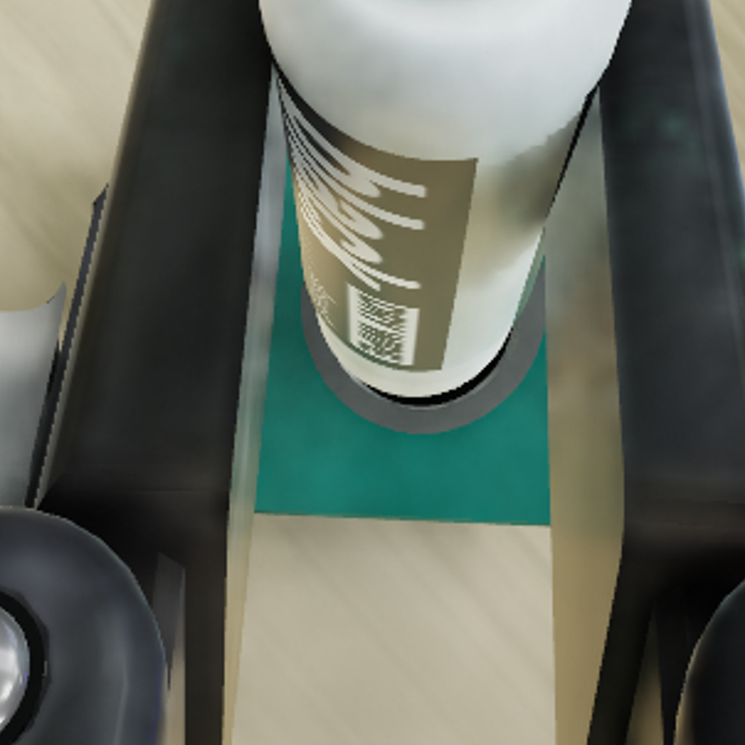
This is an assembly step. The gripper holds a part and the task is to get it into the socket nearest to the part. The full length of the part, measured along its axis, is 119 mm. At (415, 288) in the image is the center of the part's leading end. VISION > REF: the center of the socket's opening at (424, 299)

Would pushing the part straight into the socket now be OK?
No. Tilt the part's rear end 7° down in the image, pivoting on its leading end. Shift the part 0.9 mm right. Then slide it straight in.
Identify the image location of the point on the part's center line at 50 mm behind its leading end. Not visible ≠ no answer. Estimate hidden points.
(430, 148)
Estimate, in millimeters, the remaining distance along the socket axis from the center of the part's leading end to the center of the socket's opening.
Unclear from nearly end-on: about 10 to 27 mm. A look from the side would settle it.
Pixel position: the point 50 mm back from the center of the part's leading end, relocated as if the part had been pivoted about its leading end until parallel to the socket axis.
(416, 245)
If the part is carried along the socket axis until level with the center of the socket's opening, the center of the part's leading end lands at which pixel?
(415, 297)
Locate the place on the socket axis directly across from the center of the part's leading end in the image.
(425, 290)
